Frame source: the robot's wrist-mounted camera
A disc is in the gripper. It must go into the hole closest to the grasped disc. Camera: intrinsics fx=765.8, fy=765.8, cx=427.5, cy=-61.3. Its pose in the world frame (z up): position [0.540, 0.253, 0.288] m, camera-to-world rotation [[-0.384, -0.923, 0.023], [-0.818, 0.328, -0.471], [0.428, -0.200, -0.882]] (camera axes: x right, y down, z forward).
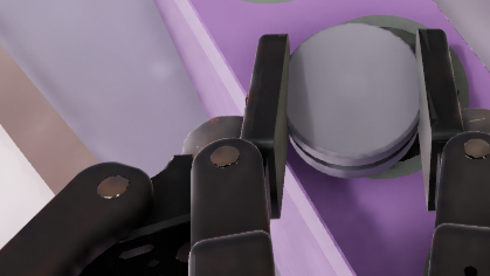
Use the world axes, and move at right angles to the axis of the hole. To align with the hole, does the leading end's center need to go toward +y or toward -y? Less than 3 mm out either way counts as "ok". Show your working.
Move to the right ≈ 6.9 mm, along [-0.43, -0.83, 0.36]
Move further from the camera ≈ 6.8 mm, along [0.77, -0.54, -0.35]
y: 6.9 × -0.83 + 6.8 × -0.54 = -9.4 mm
Answer: -y
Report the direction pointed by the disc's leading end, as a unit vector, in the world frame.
[-0.49, -0.14, -0.86]
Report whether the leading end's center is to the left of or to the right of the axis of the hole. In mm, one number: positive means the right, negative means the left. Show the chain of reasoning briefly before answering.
Leading end at (353, 112), hole at (382, 91)
Gap along the axis ≈ 2.0 mm
Pushed straight in, it lands at (353, 115)
Its miss has a component of 27.1 px to the left
Scale that way ≈ 3.95 px/mm
Offset = 27.1 / 3.95 = 6.9 mm
Answer: -6.9
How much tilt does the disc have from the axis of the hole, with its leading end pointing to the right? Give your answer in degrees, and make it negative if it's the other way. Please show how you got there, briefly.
Leading end at (353, 112)
10 mm back along its center line: (353, 96)
If it were straight, that would be at (353, 96)
The difference has a component of 0.6 px to the left
At about 4.22 px/mm, that's 0.6 / 4.22 = 0.1 mm
Its back end leans asin(0.1 / 10) = 1° that way, so its leading end points to the right
Answer: 1
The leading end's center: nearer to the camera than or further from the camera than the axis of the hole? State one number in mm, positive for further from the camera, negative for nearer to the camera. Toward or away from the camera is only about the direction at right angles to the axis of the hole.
-6.8
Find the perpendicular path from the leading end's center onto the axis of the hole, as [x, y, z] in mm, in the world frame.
[2.3, -9.4, 0.1]
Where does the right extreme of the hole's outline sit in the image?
(455, 94)
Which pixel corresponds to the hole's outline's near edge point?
(379, 164)
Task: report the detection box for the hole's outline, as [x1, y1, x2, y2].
[308, 26, 454, 163]
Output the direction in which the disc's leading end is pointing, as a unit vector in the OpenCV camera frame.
[-0.07, 0.58, 0.81]
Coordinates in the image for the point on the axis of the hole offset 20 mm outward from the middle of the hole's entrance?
(385, 56)
